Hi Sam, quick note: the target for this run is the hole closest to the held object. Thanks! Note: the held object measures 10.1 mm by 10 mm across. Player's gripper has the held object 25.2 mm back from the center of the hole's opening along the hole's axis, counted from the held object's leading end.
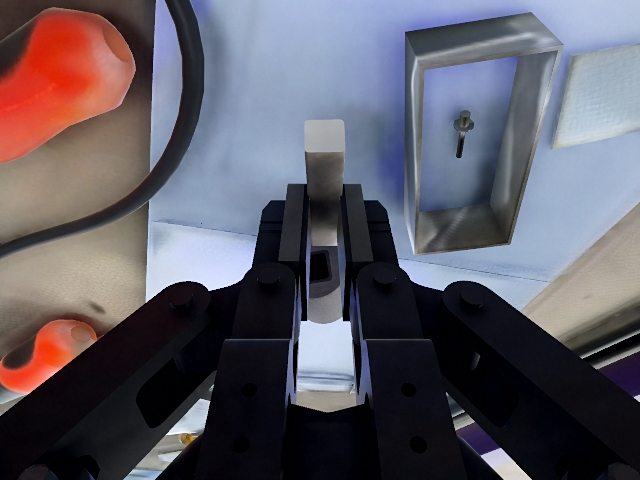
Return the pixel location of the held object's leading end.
x=324, y=233

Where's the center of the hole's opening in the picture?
x=313, y=267

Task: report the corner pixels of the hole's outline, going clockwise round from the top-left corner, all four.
x=298, y=256, x=325, y=252, x=329, y=277, x=301, y=282

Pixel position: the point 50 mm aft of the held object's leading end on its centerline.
x=324, y=146

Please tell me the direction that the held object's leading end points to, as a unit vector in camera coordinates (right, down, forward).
[0.01, 0.43, 0.90]

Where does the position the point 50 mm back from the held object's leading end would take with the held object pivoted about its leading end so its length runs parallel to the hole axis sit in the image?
x=302, y=144

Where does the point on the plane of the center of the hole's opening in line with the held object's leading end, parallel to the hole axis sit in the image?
x=331, y=261

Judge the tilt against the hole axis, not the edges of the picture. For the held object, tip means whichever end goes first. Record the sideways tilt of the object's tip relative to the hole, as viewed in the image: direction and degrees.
Left, 6°

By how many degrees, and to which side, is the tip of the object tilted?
6° to the left

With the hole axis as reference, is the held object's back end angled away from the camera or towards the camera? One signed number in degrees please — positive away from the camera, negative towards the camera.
-3

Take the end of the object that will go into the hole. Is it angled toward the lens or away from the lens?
Away from the lens

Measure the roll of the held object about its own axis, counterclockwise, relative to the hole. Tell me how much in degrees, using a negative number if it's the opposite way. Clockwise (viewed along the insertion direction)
-6

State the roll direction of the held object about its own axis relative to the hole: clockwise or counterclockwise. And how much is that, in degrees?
Clockwise, 6°
